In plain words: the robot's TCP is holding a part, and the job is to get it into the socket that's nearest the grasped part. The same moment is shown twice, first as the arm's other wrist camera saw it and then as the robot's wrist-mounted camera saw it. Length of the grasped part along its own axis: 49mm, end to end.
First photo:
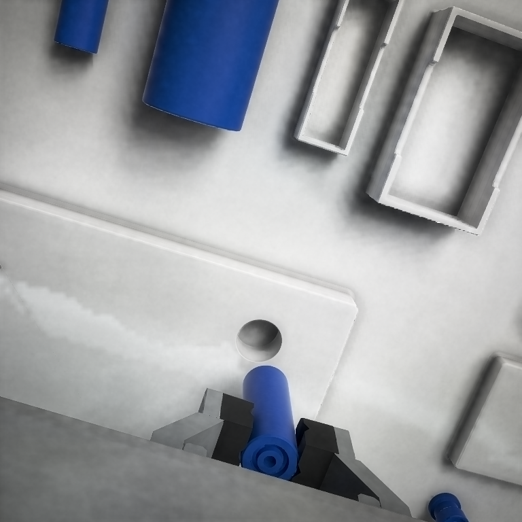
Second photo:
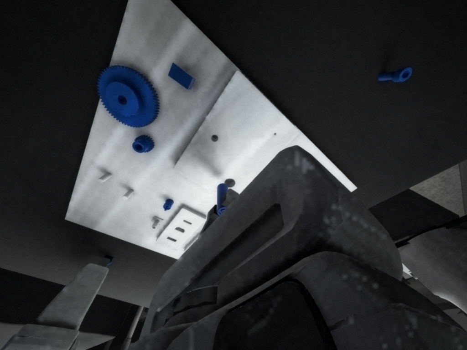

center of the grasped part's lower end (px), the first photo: [265, 386]
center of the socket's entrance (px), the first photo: [259, 341]
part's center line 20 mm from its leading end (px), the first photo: [266, 412]
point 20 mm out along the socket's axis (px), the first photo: [261, 365]
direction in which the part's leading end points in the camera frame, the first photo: [-0.02, -0.23, 0.97]
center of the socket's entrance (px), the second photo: [229, 183]
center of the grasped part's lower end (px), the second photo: [222, 187]
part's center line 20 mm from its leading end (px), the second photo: [223, 196]
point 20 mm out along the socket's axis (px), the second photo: [229, 190]
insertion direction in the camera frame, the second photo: [-0.03, -0.51, 0.86]
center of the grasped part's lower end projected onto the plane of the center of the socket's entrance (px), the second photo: [223, 182]
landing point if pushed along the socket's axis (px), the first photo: [263, 367]
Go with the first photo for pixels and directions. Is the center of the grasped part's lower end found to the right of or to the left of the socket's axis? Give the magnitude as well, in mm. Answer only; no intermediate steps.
0.3 mm right
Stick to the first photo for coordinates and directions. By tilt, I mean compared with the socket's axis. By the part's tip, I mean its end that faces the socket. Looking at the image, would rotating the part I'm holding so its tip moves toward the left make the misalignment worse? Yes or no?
No
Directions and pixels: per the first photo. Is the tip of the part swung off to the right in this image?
Yes.
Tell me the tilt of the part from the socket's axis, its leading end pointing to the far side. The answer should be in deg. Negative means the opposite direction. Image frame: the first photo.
3.5
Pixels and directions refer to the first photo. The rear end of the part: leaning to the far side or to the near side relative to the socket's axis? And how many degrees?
3.5° to the near side
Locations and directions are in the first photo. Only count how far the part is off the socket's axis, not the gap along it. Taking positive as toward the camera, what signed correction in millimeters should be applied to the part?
+10.6 mm
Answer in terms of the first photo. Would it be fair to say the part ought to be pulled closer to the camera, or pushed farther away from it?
pulled
